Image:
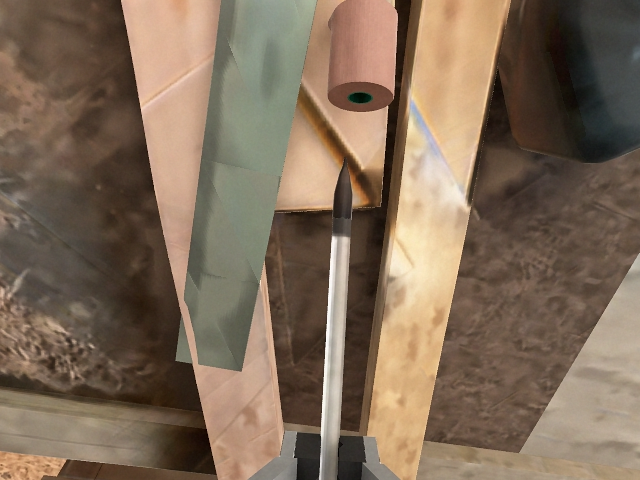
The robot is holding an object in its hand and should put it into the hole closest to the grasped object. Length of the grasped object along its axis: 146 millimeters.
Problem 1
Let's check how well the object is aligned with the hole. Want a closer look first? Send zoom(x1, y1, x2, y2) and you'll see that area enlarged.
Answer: zoom(270, 40, 460, 230)
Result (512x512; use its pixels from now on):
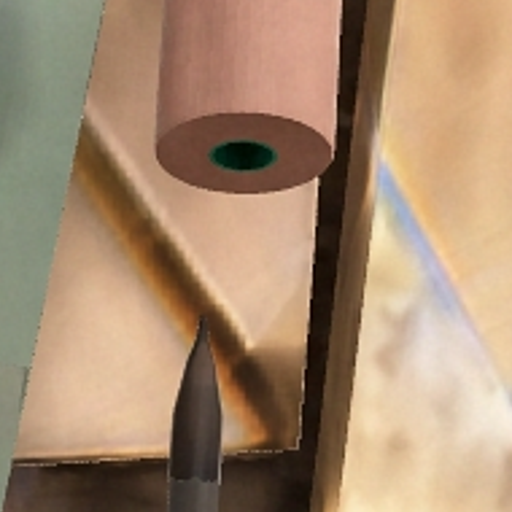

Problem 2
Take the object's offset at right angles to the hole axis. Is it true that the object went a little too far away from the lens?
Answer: Yes

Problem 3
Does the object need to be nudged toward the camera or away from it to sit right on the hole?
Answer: Toward it

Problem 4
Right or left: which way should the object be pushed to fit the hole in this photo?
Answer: It should be pushed to the right.

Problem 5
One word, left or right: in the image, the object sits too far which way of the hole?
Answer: left

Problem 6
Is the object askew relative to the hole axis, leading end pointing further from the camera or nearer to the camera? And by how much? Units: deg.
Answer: Nearer, 3 degrees

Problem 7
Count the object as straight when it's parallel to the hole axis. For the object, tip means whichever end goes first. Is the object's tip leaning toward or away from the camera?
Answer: It's leaning toward the camera.
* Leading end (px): (203,315)
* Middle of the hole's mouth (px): (243,156)
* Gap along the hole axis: 23.3 mm
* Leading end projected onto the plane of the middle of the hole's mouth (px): (211,165)
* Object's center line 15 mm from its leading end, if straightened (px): (197,415)
